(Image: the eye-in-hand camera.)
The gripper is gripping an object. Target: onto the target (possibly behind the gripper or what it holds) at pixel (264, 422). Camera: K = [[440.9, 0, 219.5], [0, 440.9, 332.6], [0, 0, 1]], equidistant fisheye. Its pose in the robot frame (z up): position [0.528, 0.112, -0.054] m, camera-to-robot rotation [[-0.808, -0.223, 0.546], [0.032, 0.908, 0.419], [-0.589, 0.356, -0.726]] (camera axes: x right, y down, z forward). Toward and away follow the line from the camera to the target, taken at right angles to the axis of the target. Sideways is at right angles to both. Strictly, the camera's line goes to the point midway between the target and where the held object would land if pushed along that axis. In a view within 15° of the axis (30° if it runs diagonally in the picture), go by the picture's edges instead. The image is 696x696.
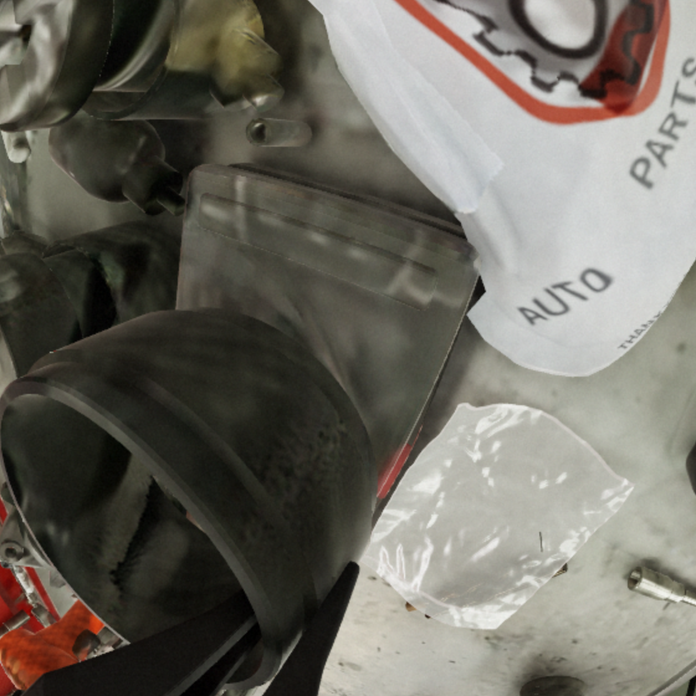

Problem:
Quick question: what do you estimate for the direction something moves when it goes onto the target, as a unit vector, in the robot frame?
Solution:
[0.00, 0.00, -1.00]
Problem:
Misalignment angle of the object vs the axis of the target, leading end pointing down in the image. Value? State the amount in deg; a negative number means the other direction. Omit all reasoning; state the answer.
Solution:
+1
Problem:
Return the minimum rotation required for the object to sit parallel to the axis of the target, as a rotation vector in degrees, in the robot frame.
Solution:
[-3, 1, 0]
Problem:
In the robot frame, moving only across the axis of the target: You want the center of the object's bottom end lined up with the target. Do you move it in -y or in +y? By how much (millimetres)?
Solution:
13.4 mm +y
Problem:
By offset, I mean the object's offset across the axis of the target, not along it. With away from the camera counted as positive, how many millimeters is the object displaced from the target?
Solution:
-16.1 mm
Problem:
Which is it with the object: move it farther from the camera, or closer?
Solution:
Move it farther from the camera, 16.1 mm.
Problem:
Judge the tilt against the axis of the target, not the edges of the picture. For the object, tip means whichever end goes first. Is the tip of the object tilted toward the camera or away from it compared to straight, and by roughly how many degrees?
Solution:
Away from the camera, 3°
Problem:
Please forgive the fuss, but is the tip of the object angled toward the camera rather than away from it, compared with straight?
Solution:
No
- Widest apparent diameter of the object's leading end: 299 px
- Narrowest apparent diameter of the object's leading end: 208 px
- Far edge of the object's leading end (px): x=171, y=508
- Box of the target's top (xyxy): [163, 173, 470, 587]
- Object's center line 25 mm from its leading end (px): x=187, y=491
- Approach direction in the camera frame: [0.59, -0.36, 0.73]
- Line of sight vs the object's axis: 49°
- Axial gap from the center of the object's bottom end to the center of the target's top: 41.1 mm
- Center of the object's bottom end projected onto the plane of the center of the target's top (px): x=282, y=405
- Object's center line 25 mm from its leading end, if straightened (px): x=187, y=494
